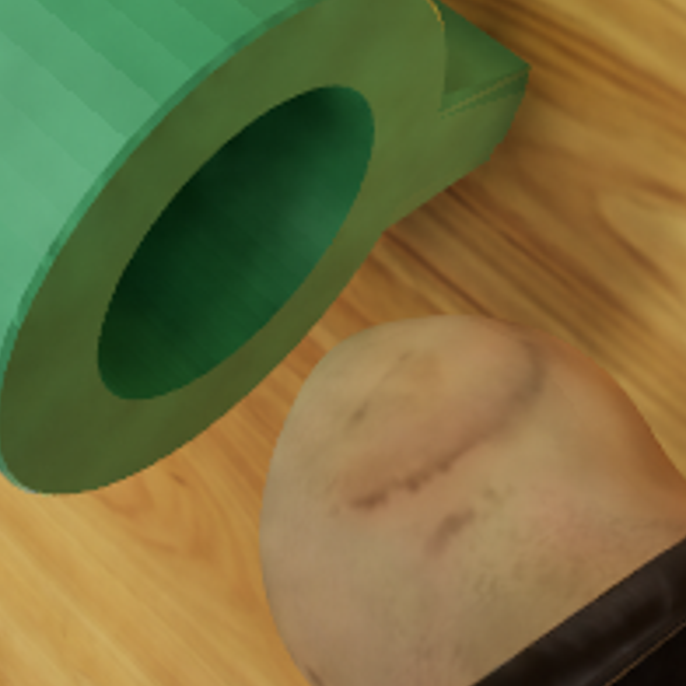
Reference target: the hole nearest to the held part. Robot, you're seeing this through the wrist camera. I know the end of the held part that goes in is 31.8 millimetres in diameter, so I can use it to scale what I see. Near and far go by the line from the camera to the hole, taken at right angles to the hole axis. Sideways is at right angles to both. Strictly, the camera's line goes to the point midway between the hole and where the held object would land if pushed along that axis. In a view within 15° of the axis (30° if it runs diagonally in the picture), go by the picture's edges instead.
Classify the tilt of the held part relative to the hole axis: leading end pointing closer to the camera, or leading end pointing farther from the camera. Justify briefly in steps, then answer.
If it were straight, the held part would be seen about 71° from end-on
It's seen about 62° from end-on
Its rear end leans 71 - 62 = 9° closer to the camera, so its leading end points farther from the camera
So: Farther

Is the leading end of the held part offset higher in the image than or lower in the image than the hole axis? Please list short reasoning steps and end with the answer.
Leading end at (343, 353), hole at (244, 244)
Gap along the axis ≈ 13.0 mm
Pushed straight in, it lands at (234, 259)
Its miss has a component of 17.6 px down in the image
Scale that way ≈ 11.88 px/mm
Offset = 17.6 / 11.88 = 1.5 mm
So: Lower

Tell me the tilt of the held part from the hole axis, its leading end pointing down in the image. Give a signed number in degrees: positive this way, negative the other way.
-12

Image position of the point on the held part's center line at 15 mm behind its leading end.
(443, 495)

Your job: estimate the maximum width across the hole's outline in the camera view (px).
388

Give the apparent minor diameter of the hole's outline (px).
153

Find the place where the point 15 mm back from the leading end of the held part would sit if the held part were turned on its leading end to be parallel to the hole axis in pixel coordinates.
(479, 473)

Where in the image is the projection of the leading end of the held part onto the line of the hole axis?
(353, 338)
